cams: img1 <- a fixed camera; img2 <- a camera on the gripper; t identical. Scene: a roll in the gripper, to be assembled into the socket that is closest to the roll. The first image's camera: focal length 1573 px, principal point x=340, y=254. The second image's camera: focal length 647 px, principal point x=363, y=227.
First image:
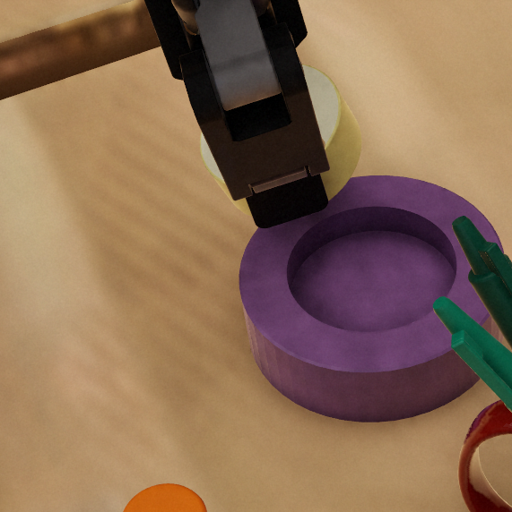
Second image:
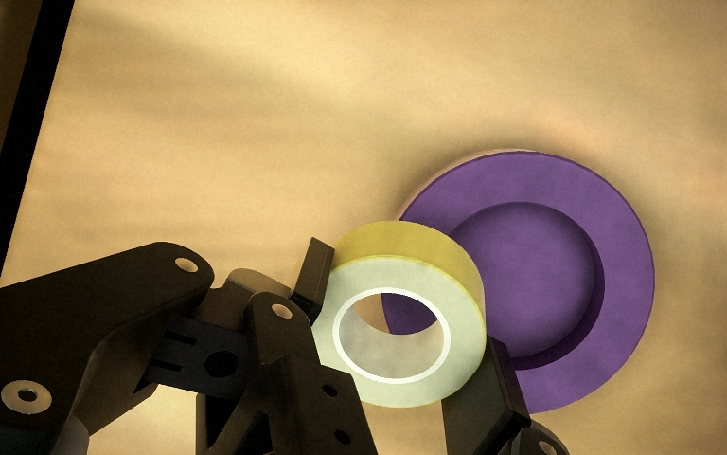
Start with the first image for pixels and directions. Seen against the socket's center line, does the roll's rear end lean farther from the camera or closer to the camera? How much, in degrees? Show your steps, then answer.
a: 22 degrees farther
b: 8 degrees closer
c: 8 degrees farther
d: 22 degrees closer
Leading end at x=292, y=158
10 mm back along its center line: x=279, y=139
If it were straight, that would be at x=289, y=134
The difference has a component of 3.1 px closer to the camera
At about 2.27 px/mm, that's 3.1 / 2.27 = 1.4 mm
Its rear end leans asin(1.4 / 10) = 8° that way, so its leading end points farther from the camera
Answer: b
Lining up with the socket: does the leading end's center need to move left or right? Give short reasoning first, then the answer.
Leading end at x=292, y=158, socket at x=371, y=266
Gap along the axis ≈ 20.9 mm
Pushed straight in, it lands at x=299, y=207
Its miss has a component of 64.8 px left
Scale that way ≈ 3.28 px/mm
Offset = 64.8 / 3.28 = 19.8 mm
Answer: right
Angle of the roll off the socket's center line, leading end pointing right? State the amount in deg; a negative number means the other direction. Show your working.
Leading end at x=292, y=158
10 mm back along its center line: x=279, y=139
If it were straight, that would be at x=289, y=134
The difference has a component of 10.1 px left
At about 3.37 px/mm, that's 10.1 / 3.37 = 3.0 mm
Its rear end leans asin(3.0 / 10) = 17° that way, so its leading end points right
Answer: 17
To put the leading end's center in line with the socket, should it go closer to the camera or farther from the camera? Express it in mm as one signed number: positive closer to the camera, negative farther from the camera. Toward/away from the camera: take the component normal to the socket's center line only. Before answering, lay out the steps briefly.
The first image: leading end at x=292, y=158, socket at x=371, y=266
The second image: leading end at x=397, y=295, socket at x=516, y=287
Let g be the gap along the axis, d the offset away from the first image's camera, and s the offset to the right in the first image
s ≈ -19.7 mm
In the first image it looks 34.8 mm out along the axis: 0.68 g + 0.73 d + 0.02 s = 34.8
In the second image it looks -15.3 mm out along the axis: 0.3 g - 0.92 d - 0.25 s = -15.3
Solving: g = 20.9 mm, d = 28.8 mm
Answer: 28.8
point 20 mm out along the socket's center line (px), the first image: x=367, y=220
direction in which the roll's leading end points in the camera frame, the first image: [0.36, 0.51, 0.78]
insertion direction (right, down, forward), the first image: [0.08, 0.68, 0.73]
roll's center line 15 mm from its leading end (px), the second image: x=392, y=329
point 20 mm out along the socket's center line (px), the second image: x=529, y=306
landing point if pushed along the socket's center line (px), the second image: x=398, y=277
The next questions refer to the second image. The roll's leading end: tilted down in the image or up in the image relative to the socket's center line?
up
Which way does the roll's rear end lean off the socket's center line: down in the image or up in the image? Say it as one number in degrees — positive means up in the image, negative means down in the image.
-19
